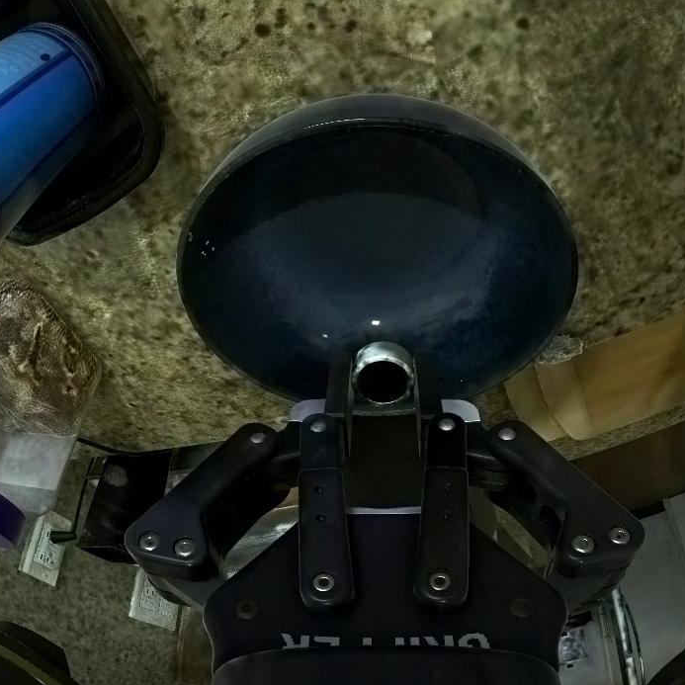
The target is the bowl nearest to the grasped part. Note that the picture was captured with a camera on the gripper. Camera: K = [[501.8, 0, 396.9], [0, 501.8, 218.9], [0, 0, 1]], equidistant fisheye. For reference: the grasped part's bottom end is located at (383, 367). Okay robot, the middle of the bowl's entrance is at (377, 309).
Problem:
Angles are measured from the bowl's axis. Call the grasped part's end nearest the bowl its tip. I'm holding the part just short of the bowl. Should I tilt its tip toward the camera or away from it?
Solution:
Toward the camera.
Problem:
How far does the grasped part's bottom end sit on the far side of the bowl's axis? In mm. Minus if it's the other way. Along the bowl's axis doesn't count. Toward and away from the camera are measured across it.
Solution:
+0.7
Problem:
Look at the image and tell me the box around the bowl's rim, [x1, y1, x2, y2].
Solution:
[181, 127, 573, 414]
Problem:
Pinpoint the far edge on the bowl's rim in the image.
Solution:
(378, 414)
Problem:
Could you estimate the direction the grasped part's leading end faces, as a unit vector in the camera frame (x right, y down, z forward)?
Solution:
[-0.02, -0.28, 0.96]
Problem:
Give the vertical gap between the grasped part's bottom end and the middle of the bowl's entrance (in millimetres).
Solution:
30.5 mm
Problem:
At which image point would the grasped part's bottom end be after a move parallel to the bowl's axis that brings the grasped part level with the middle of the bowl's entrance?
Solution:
(382, 310)
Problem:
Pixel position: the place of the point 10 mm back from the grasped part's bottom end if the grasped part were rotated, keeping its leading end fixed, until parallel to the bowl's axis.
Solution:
(383, 387)
